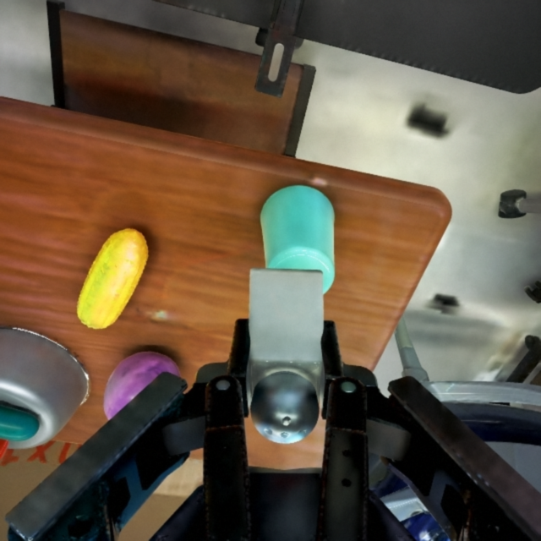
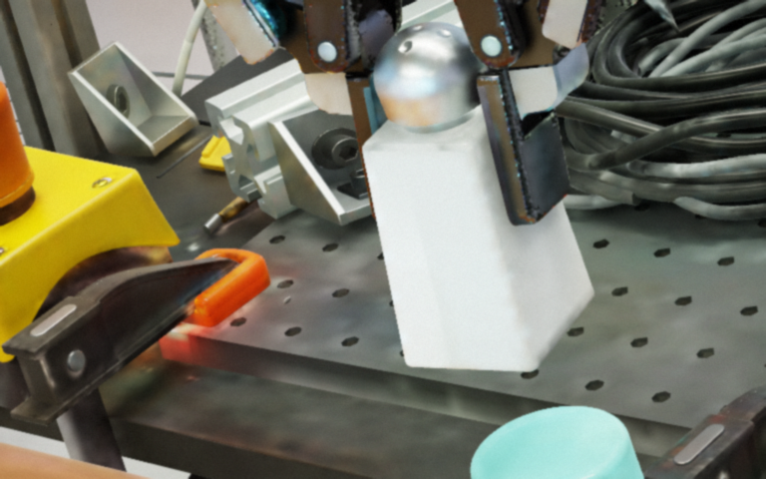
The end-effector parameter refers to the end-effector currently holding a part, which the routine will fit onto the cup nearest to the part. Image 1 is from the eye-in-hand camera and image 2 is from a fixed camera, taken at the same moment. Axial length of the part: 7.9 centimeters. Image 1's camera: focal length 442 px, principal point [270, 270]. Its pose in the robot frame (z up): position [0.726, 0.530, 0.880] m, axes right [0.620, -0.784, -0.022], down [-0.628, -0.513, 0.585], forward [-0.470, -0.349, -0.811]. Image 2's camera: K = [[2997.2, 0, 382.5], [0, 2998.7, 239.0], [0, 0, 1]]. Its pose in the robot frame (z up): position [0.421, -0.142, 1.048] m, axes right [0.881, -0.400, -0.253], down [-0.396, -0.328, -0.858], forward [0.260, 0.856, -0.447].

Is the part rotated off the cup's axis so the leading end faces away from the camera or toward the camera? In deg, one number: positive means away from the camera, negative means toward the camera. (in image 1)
1
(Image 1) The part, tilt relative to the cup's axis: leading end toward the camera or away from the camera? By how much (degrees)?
Away, 1 deg
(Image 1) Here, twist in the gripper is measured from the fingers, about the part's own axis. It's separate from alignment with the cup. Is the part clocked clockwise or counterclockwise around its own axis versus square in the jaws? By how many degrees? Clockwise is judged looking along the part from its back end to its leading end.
Clockwise, 2 deg
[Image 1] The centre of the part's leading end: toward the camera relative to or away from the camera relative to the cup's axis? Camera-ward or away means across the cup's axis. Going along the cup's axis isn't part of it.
Toward
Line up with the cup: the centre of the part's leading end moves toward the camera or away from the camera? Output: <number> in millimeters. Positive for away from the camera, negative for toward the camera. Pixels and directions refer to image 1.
8
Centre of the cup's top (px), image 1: [300, 277]
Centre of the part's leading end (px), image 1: [285, 296]
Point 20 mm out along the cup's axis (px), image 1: [301, 300]
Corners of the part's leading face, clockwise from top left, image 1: [250, 266], [323, 268], [317, 323], [250, 321]
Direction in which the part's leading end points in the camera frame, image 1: [0.03, -0.57, 0.82]
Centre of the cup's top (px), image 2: [547, 447]
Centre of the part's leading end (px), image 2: [501, 332]
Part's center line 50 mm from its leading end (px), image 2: [449, 144]
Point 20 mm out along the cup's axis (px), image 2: [527, 376]
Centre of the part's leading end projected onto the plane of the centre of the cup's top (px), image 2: [528, 426]
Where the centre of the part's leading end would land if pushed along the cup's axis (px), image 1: [284, 265]
